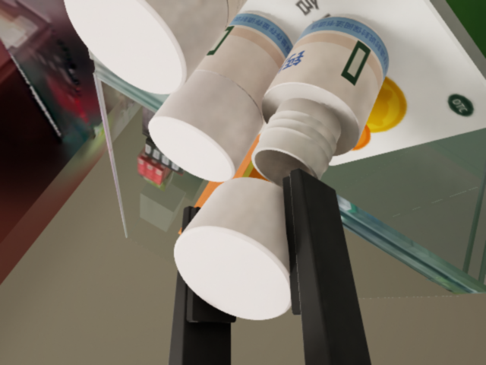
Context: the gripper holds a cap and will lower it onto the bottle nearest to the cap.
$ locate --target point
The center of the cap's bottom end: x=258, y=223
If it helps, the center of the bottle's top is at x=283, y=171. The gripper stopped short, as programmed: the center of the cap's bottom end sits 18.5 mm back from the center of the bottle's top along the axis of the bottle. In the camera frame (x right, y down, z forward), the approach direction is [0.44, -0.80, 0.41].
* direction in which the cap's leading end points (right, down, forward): [0.37, -0.55, 0.75]

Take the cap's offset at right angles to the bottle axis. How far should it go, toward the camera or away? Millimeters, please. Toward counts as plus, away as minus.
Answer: +9.8 mm
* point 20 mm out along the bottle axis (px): x=260, y=217
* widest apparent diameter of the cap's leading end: 112 px
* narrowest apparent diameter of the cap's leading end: 77 px

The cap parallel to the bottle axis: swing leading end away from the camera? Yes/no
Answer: no

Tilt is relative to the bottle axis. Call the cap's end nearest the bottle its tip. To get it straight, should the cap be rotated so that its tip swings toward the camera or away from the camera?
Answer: Toward the camera
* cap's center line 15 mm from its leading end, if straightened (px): x=240, y=259
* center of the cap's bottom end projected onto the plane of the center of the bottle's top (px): x=279, y=182
